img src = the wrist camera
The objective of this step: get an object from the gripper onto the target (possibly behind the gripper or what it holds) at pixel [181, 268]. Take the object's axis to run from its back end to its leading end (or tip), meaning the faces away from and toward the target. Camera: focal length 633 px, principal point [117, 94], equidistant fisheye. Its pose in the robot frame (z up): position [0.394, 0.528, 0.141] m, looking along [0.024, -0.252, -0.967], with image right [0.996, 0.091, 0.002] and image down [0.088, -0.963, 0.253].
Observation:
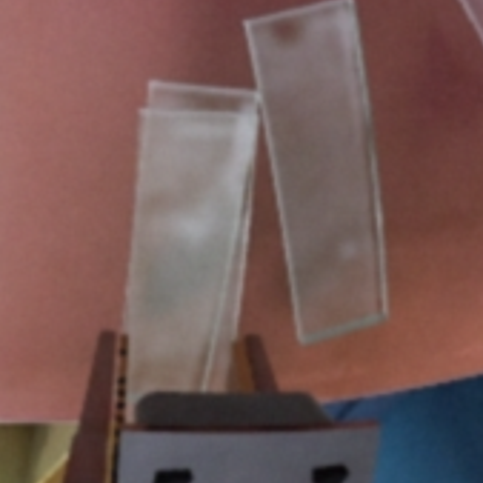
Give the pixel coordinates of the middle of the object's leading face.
[183, 300]
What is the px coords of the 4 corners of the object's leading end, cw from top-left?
[139, 107], [255, 112], [216, 448], [120, 445]
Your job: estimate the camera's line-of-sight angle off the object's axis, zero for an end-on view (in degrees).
27.1°
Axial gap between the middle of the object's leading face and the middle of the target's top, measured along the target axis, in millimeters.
8.2 mm
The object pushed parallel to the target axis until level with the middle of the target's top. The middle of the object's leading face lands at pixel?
[180, 283]
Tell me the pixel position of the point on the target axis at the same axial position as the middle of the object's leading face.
[184, 285]
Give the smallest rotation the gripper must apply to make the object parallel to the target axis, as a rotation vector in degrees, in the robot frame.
[6, 2, 0]
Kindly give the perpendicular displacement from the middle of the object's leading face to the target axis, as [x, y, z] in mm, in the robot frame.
[-0.5, 4.4, 0.0]
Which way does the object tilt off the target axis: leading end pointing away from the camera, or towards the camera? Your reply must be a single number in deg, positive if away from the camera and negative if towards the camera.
6.8
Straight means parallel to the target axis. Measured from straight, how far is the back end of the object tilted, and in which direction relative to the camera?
6.8°, toward the camera
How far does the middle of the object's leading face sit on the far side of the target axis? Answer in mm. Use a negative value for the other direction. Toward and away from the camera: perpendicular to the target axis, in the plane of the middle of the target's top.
4.4
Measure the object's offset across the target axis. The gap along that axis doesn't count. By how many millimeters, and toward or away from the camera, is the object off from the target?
4.4 mm away from the camera.
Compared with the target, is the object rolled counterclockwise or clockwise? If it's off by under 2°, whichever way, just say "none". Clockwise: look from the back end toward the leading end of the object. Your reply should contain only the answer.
Counterclockwise
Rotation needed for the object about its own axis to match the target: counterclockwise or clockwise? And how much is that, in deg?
Clockwise, 2.8°
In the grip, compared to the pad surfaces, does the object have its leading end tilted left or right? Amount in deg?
Unclear from this view: somewhere between 8.0° left and 34.0° right. I'd look again from closer, or from another side.
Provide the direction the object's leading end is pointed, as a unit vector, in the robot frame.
[0.04, -0.11, -0.99]
